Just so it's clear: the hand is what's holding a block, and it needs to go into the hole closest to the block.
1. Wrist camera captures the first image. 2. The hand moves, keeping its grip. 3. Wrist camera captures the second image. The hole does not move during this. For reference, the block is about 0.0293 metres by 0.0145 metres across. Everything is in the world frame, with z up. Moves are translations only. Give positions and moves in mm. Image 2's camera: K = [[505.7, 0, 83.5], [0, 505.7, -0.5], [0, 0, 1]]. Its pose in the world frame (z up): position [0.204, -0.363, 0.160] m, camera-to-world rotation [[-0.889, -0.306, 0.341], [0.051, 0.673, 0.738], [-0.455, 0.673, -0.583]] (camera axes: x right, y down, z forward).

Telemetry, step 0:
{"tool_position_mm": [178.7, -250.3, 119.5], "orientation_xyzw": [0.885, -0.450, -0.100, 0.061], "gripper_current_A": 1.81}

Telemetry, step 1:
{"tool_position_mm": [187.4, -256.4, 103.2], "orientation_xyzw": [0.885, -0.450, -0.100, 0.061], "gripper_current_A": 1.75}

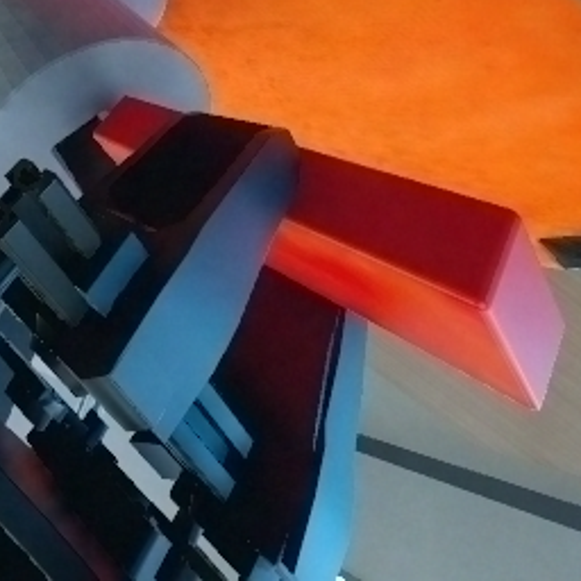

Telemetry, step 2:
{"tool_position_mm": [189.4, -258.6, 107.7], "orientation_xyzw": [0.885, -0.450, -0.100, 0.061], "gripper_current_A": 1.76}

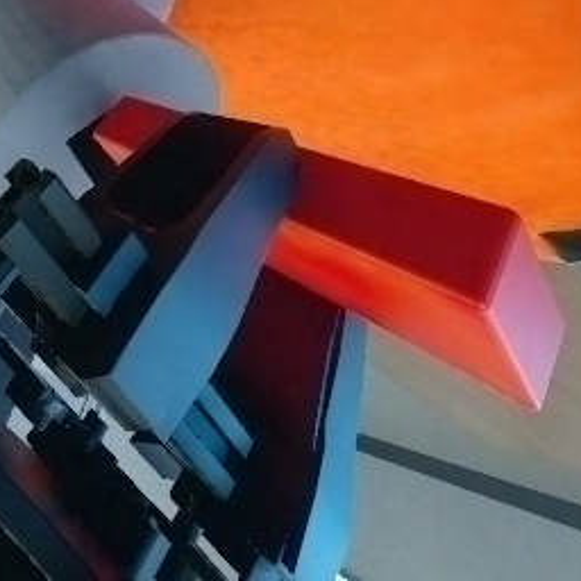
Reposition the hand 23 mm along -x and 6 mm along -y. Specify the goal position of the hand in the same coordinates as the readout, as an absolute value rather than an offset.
[166.4, -264.6, 107.7]
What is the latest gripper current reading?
1.76 A
